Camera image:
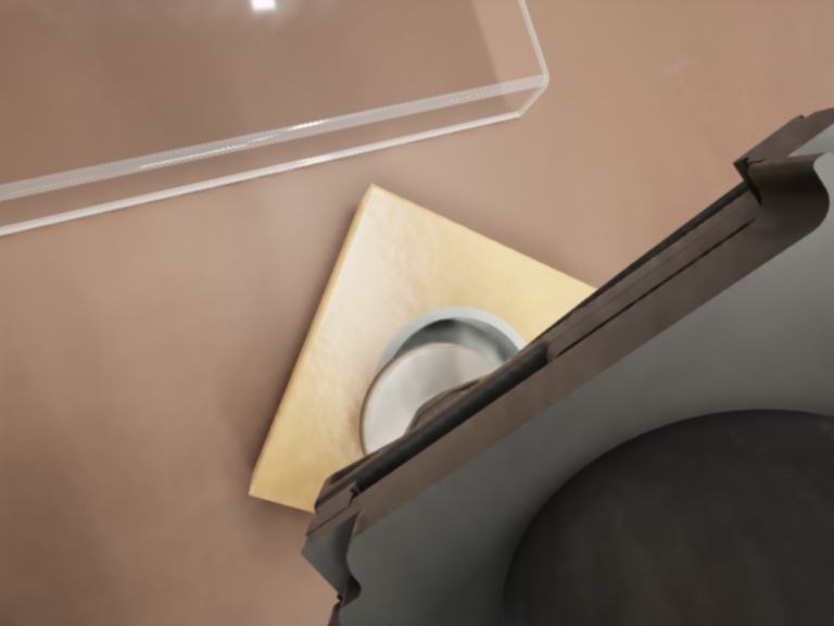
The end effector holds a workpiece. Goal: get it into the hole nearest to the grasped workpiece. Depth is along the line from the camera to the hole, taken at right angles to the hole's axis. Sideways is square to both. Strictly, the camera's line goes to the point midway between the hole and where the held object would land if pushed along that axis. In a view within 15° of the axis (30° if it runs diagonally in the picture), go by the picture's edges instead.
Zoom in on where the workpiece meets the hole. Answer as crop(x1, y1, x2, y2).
crop(270, 280, 610, 620)
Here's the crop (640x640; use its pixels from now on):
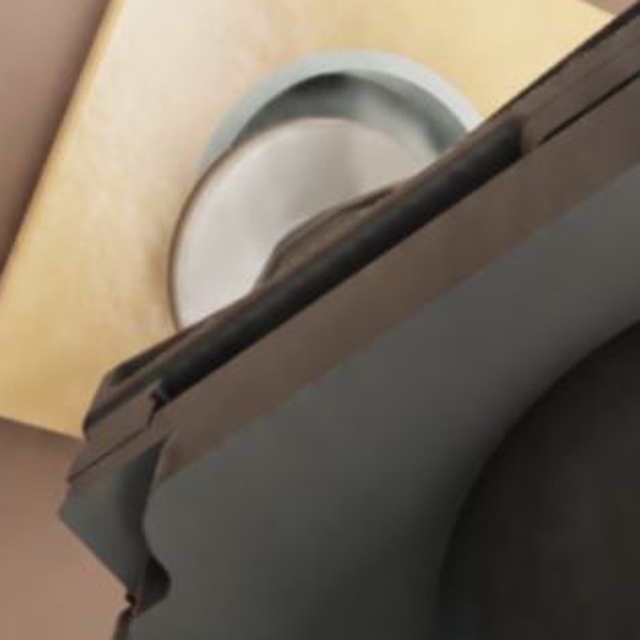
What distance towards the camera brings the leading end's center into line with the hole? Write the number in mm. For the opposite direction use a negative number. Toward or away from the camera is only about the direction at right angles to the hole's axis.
-7.1
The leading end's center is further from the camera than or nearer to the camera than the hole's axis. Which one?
Nearer
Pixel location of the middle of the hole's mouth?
(359, 221)
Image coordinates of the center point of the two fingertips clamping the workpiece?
(341, 272)
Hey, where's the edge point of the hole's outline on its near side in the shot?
(220, 169)
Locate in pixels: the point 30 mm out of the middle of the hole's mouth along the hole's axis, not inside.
(422, 239)
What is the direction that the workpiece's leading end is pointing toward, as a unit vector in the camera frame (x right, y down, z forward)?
[-0.28, 0.05, 0.96]
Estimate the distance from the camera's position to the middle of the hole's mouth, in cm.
18.9 cm
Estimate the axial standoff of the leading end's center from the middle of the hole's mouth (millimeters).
4.4
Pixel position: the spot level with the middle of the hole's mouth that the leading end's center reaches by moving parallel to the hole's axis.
(310, 265)
